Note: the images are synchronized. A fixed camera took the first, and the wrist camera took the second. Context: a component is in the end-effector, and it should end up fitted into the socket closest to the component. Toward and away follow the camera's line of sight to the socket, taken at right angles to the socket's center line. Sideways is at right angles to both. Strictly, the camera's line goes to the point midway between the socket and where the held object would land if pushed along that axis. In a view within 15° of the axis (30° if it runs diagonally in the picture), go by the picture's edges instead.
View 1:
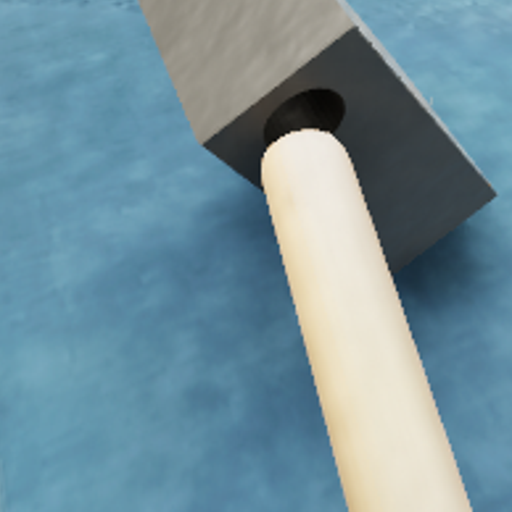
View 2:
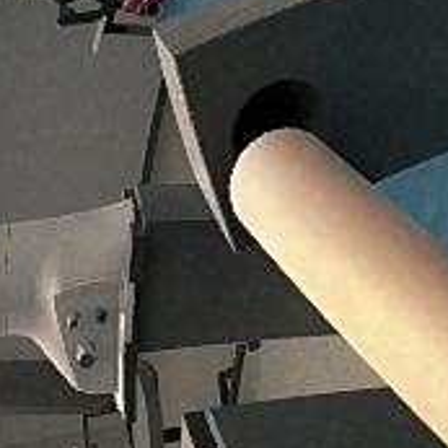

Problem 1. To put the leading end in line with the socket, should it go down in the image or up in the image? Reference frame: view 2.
up
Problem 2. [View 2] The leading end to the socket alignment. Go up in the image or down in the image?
up
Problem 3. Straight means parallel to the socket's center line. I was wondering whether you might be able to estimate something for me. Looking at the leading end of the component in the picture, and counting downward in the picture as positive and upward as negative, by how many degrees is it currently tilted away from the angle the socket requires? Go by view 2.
-16°
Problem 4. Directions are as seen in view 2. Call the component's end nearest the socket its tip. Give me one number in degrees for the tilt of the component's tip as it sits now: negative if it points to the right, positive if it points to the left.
+4°
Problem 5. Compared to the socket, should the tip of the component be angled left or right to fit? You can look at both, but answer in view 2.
Right.
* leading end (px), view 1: (297, 142)
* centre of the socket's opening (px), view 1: (304, 122)
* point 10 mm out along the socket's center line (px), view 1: (328, 163)
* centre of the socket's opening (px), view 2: (281, 132)
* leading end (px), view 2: (266, 166)
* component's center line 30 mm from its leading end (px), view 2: (368, 272)
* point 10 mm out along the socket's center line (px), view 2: (298, 147)
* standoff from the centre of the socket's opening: 5.9 mm
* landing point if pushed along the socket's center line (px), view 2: (258, 156)
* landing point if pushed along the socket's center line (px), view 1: (283, 118)
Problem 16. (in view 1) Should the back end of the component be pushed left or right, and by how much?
Right, 12°
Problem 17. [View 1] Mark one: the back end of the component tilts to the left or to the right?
left
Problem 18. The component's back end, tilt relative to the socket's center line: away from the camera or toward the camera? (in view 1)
away
